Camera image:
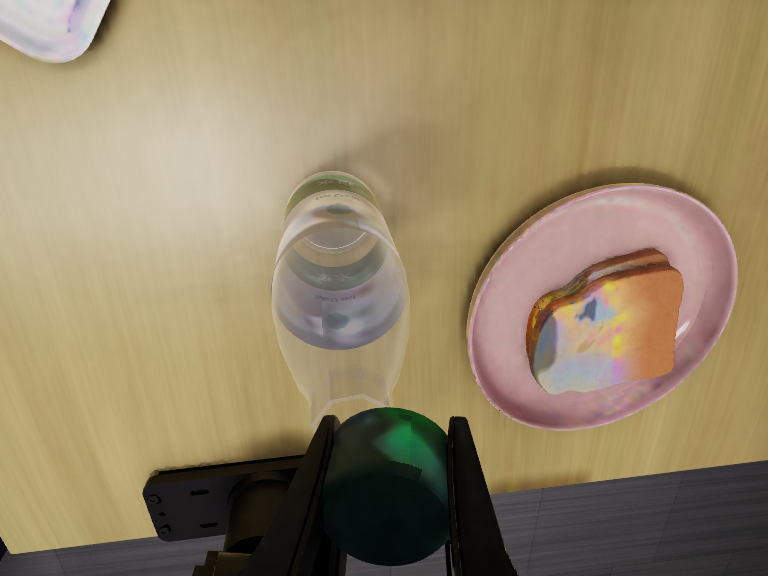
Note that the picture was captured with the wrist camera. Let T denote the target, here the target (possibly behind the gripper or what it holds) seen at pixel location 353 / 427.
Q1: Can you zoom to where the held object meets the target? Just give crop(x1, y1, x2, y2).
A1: crop(230, 236, 570, 576)
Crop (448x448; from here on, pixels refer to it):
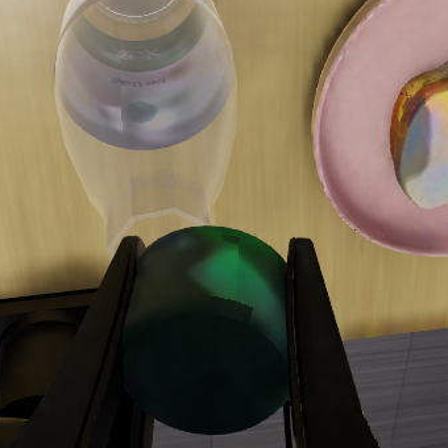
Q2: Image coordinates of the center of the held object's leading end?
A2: (212,295)
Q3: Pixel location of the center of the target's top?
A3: (162,252)
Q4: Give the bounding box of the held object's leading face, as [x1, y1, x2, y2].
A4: [128, 225, 296, 357]
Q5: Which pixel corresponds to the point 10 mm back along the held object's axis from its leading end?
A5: (208,336)
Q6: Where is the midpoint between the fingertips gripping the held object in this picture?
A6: (213,258)
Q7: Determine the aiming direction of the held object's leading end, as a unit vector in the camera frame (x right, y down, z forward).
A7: [0.07, -0.39, 0.92]
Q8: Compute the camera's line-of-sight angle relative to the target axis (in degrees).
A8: 41.8
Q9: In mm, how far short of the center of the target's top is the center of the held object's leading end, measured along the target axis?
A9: 22.0 mm
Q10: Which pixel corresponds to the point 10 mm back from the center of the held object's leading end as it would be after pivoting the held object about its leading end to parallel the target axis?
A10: (219,337)
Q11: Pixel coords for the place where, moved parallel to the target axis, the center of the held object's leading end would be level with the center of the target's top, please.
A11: (198,220)
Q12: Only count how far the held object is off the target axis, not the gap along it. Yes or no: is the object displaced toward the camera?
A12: Yes
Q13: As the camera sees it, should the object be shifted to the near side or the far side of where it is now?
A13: the far side
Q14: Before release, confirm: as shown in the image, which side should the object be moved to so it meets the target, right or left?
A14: Left
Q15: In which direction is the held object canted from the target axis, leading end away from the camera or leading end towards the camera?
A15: away
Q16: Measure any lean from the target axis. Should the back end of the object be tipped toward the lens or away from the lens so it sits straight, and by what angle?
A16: Away from the lens, 3.6°
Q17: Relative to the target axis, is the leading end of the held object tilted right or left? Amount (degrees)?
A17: 11.0 degrees right
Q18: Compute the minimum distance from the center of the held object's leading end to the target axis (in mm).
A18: 11.6
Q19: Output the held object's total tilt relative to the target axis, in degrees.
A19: 11.6
